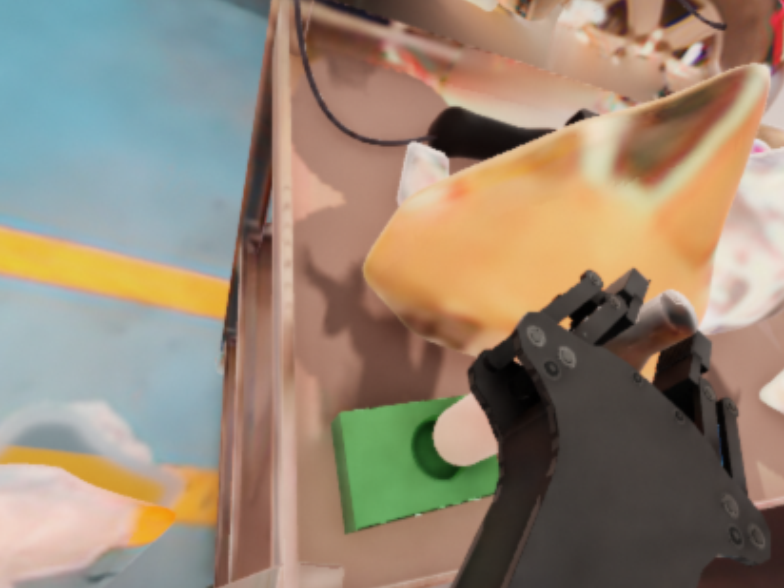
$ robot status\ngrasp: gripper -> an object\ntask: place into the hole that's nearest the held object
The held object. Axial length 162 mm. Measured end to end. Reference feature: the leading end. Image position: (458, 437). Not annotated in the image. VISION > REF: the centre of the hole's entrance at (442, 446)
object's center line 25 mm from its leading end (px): (481, 424)
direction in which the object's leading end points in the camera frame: [-0.52, 0.47, 0.71]
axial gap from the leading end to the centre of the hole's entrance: 0.13 cm
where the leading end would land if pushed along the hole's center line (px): (458, 437)
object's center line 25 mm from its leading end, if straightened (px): (478, 425)

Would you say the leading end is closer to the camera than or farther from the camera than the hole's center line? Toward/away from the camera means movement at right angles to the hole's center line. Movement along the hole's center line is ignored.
farther

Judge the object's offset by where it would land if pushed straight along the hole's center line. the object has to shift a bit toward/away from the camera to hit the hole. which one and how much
toward, 10.8 mm

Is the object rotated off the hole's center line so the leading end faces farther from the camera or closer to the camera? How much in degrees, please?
5 degrees closer

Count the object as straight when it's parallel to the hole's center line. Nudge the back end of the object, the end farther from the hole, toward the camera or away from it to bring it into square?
Toward the camera
